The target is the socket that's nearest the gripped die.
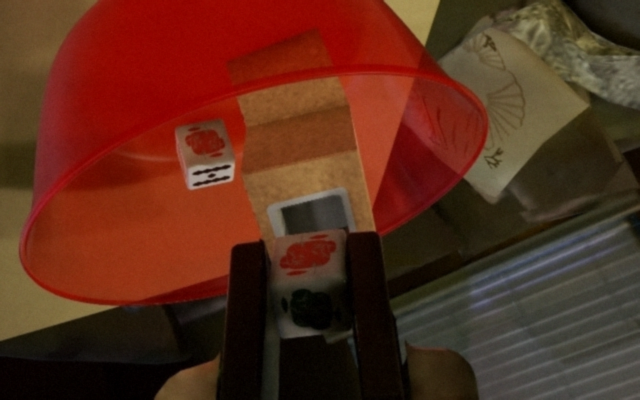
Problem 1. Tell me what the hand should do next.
Twist the gripped die 7° anticlockwise, as seen from its tail end. Shift the gripped die 0.07 cm to the right and 0.56 cm further from the camera. Then slide it straight in.
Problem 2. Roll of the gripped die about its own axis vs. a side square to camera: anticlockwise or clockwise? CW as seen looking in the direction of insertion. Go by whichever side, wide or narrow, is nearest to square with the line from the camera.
anticlockwise
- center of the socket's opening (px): (314, 228)
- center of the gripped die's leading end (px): (313, 258)
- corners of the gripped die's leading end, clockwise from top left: (272, 232), (345, 226), (350, 283), (283, 289)
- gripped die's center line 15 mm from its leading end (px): (313, 306)
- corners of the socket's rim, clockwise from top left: (273, 207), (340, 193), (353, 248), (290, 261)
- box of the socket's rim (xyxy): [273, 193, 353, 261]
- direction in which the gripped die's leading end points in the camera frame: [-0.01, -0.56, 0.83]
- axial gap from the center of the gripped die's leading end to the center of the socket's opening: 1.89 cm
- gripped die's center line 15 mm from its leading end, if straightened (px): (315, 305)
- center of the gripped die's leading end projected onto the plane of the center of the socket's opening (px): (310, 210)
